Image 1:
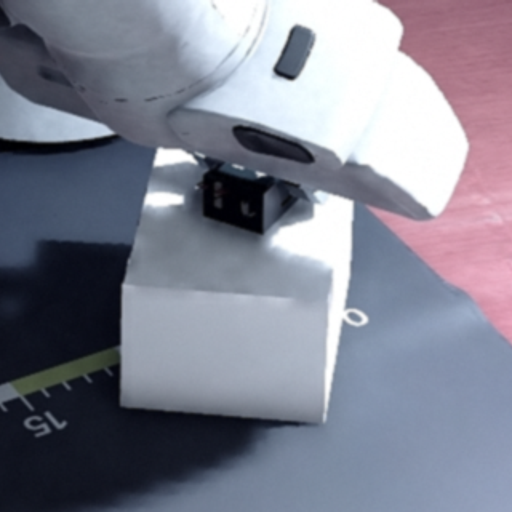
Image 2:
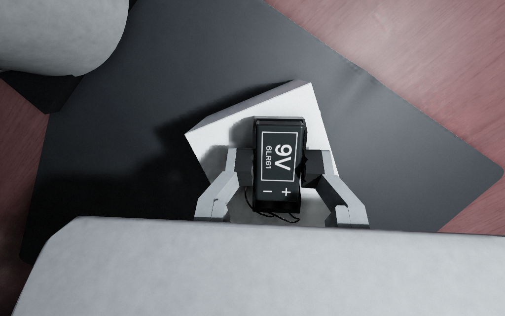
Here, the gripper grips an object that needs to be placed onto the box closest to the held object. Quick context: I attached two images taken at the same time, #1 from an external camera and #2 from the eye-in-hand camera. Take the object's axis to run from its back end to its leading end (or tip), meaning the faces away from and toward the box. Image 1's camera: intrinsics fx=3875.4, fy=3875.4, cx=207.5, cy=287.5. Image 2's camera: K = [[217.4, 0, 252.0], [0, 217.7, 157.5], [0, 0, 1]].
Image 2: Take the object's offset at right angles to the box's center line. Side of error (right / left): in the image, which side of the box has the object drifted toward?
Right
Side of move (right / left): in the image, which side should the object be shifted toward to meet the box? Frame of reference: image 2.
Left
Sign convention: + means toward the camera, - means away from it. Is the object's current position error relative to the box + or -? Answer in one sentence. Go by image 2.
The error is +.
